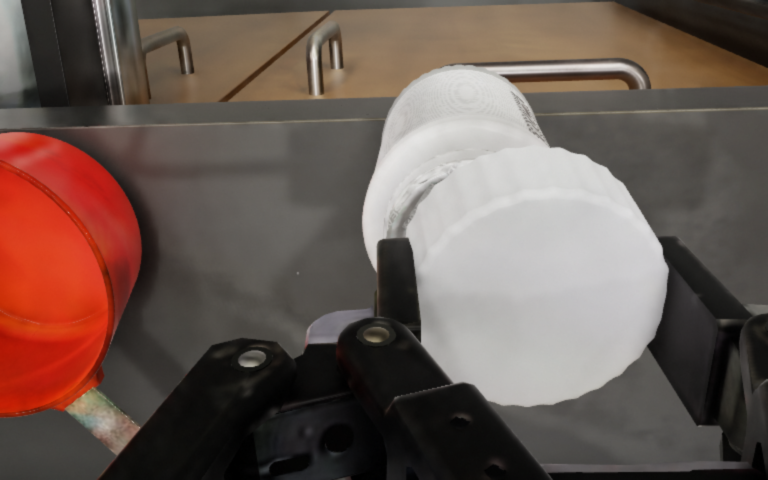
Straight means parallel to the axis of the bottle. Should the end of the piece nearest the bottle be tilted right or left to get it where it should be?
right
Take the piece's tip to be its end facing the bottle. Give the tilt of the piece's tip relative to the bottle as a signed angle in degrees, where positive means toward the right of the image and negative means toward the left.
-3.6°
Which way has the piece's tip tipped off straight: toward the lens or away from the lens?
Toward the lens, by 8.8°.
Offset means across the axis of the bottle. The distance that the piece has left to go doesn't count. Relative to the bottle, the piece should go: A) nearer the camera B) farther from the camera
B
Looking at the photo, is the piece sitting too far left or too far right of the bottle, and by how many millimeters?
Too far right, 10.2 mm
